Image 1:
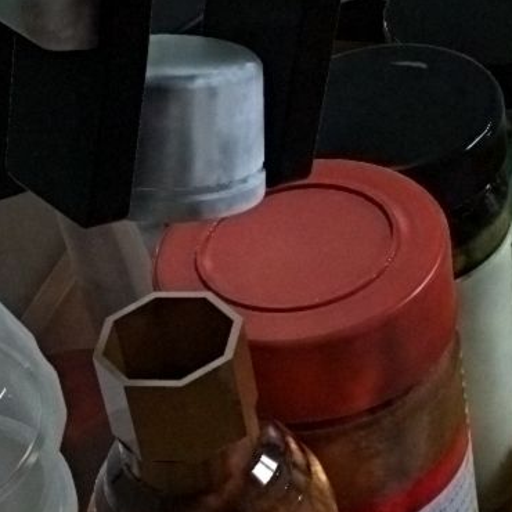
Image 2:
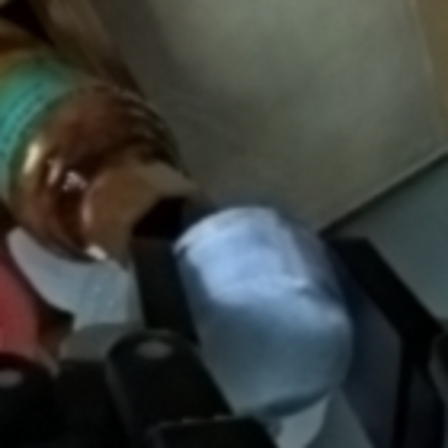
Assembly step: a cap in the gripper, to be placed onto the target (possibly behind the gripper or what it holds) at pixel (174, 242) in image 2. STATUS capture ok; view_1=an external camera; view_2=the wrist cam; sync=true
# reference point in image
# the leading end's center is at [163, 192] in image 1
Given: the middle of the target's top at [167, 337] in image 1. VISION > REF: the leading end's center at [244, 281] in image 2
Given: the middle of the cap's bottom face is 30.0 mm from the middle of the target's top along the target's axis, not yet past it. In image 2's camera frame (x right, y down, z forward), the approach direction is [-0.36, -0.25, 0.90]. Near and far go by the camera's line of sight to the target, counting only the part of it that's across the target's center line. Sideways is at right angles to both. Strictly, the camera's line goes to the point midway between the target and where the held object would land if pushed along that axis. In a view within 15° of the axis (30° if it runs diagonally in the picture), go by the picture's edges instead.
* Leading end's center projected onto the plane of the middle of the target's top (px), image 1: [196, 346]
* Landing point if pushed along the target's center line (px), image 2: [167, 219]

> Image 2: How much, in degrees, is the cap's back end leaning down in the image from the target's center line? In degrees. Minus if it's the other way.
19

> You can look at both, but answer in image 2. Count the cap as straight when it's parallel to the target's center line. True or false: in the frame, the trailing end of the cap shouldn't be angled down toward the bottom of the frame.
True
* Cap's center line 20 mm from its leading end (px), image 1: [166, 55]
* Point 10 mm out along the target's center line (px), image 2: [198, 261]
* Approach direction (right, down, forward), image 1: [0.22, 0.70, 0.68]
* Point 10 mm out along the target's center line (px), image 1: [156, 288]

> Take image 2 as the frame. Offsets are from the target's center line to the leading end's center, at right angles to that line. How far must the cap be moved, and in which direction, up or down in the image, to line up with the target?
2.6 mm down

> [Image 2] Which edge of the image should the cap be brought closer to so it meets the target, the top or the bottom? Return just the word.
bottom
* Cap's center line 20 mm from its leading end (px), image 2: [267, 354]

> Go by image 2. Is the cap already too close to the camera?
Yes

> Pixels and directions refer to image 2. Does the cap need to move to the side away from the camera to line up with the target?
Yes

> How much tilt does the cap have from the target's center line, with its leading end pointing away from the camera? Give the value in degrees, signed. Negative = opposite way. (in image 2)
9

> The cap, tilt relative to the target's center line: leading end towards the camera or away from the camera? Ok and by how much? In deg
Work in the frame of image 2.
Away, 9°
